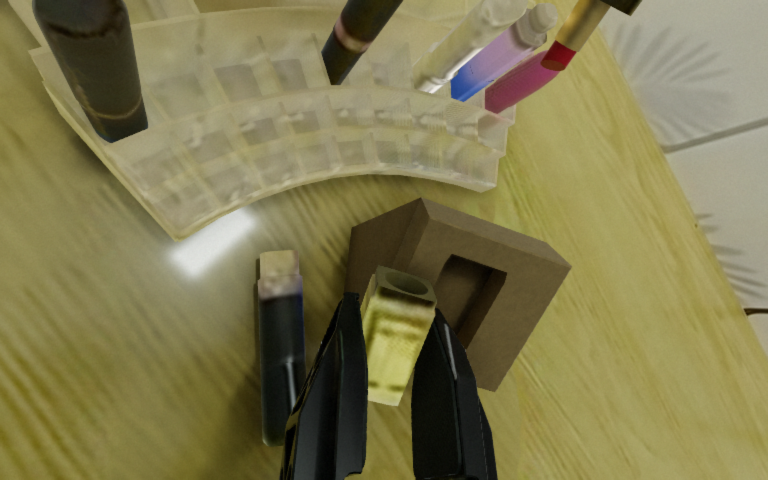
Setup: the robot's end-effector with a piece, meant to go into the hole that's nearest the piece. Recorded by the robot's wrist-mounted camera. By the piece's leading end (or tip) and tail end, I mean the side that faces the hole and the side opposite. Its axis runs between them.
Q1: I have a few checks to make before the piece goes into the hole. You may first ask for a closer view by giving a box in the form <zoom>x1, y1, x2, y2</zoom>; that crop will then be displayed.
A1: <zoom>230, 90, 580, 440</zoom>
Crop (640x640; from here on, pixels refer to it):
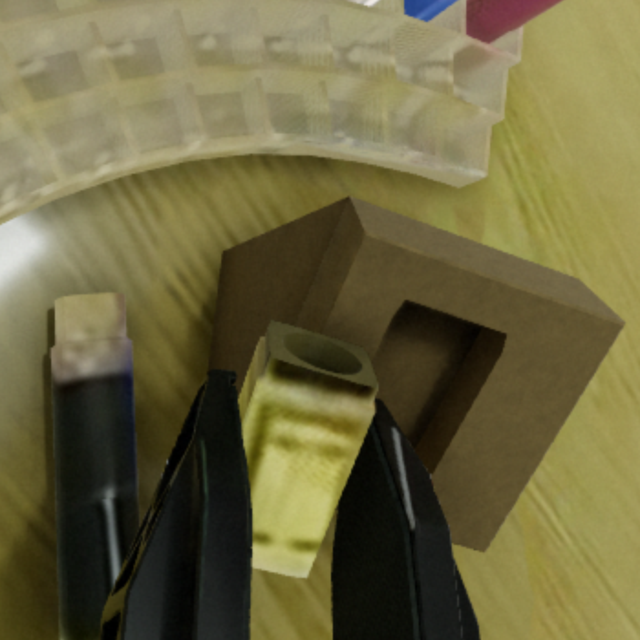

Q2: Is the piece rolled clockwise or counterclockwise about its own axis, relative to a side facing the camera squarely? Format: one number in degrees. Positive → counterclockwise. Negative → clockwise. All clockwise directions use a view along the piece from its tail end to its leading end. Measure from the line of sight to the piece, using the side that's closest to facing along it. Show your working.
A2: Across its leading end, its midline runs from [235, 405] to [333, 433]
Square to the camera, that would run from [232, 425] to [336, 413]
So it's rolled about 24° clockwise
Answer: -24

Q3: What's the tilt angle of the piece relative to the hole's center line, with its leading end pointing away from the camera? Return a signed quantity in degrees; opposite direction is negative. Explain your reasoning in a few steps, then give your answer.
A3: If it were straight, the piece would be seen about 34° from end-on
It's seen about 28° from end-on
Its tail end leans 34 - 28 = 6° toward the camera, so its leading end points away from the camera
Answer: 6

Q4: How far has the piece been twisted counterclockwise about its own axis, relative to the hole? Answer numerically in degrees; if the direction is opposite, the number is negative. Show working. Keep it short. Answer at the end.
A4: Across its leading end, its midline runs from [235, 405] to [333, 433]
Matched to the hole, that would run from [235, 403] to [333, 434]
So it's rolled about 2° counterclockwise
Answer: 2

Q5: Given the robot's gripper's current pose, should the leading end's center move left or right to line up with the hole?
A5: Right

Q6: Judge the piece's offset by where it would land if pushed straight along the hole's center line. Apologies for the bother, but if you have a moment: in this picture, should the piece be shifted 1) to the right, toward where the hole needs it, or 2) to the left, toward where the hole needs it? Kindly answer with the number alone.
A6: 1
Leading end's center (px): [285, 419]
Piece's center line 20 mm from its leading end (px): [290, 474]
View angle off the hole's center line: 35°
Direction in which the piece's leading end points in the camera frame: [-0.05, -0.29, 0.96]
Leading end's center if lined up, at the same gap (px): [417, 414]
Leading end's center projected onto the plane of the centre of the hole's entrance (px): [284, 408]
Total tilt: 6°
